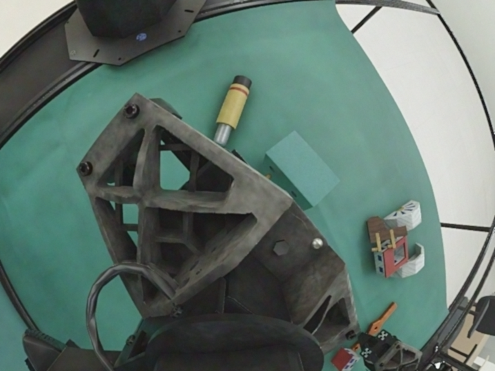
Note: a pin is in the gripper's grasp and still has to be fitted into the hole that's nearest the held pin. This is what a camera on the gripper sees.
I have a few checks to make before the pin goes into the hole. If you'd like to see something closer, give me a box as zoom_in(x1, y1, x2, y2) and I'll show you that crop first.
zoom_in(220, 120, 320, 220)
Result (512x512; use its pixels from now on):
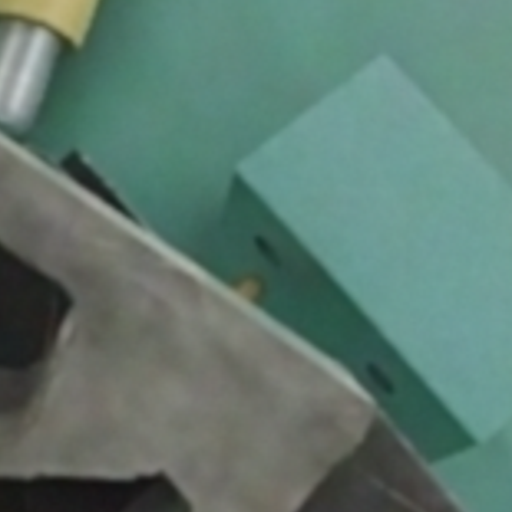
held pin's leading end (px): (257, 280)
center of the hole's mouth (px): (267, 251)
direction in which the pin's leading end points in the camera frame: [0.64, -0.64, 0.42]
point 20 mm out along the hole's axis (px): (182, 321)
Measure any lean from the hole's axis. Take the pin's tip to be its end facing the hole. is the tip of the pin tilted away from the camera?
yes
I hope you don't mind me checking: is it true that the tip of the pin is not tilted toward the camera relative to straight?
Yes
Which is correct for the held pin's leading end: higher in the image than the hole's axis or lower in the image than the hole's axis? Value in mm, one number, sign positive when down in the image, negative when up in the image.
3
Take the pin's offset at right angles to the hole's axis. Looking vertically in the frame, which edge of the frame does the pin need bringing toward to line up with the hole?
The top edge
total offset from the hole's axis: 3 mm
